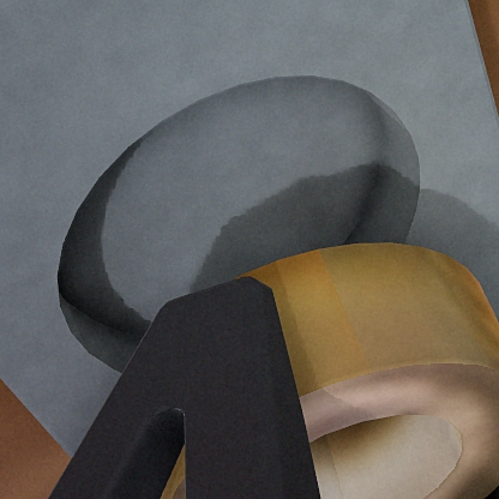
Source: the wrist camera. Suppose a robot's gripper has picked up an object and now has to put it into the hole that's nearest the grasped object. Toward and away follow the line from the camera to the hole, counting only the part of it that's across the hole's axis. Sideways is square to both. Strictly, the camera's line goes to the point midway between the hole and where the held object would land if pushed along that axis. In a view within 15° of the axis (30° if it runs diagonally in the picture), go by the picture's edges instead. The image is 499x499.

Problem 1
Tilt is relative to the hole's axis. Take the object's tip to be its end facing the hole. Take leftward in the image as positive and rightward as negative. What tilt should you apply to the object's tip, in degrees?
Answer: 15°
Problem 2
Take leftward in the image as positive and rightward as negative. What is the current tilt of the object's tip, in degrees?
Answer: -15°
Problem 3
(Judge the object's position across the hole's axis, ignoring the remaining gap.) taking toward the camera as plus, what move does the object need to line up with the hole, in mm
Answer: +13.4 mm
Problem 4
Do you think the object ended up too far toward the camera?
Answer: No
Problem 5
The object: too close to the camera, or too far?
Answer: Too far
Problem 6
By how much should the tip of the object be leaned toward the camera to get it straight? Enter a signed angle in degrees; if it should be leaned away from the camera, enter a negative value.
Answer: -5°
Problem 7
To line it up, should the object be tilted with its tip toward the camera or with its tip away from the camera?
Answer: Tilt it 5° with its tip away from the camera.
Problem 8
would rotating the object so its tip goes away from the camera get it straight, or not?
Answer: yes
